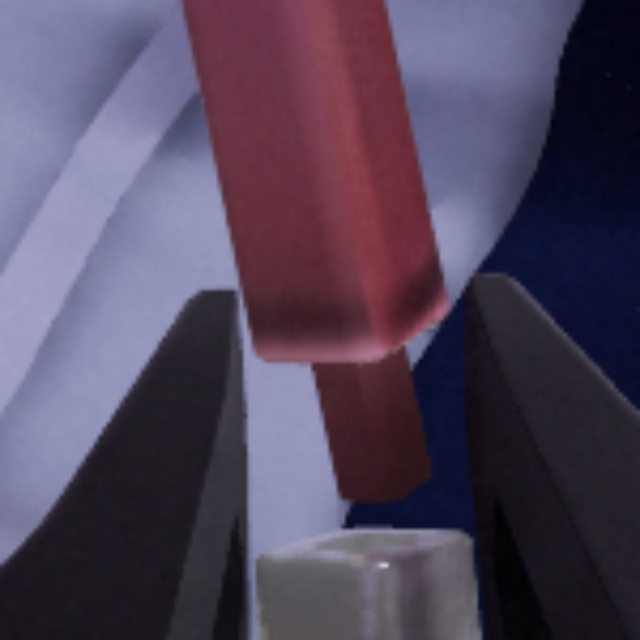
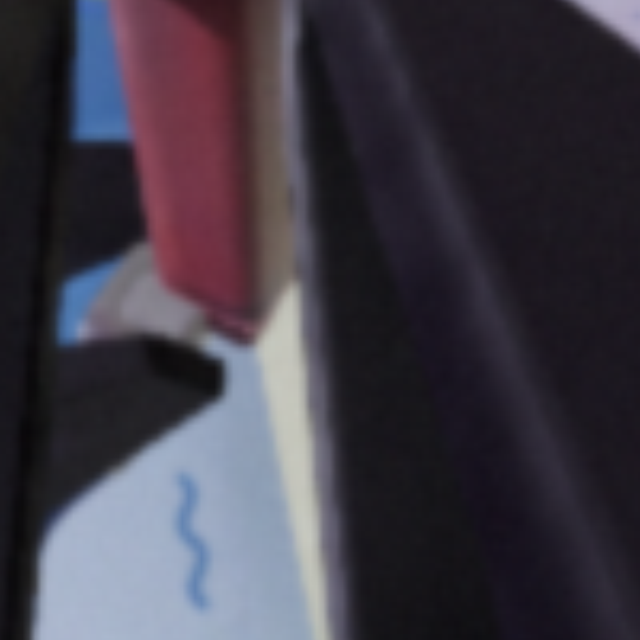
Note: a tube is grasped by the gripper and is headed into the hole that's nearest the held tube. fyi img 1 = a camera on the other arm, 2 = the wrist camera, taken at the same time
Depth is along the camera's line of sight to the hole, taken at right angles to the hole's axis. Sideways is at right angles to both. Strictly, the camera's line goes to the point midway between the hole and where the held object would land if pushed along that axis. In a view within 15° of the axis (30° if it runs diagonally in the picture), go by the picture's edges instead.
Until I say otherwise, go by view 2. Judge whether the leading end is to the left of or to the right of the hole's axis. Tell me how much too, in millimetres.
8 mm right

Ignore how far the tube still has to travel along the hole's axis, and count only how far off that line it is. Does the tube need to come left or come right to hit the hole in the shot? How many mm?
Left, 8 mm

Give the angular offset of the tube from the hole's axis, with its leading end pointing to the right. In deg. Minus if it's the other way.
+16

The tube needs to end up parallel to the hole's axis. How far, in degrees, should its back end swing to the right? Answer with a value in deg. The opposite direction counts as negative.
+16
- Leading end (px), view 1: [385, 483]
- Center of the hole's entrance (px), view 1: [364, 542]
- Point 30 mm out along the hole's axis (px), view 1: [330, 105]
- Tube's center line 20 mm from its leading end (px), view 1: [330, 218]
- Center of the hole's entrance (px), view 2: [158, 307]
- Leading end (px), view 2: [239, 315]
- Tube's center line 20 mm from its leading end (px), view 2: [229, 217]
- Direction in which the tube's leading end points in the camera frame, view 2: [0.10, 0.62, 0.78]
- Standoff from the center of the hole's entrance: 3 mm
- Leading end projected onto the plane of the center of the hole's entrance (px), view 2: [233, 324]
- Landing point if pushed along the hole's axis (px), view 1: [388, 524]

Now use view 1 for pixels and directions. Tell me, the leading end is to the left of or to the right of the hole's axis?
Right

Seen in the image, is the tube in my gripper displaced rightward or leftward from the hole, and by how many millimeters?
Rightward, 2 mm
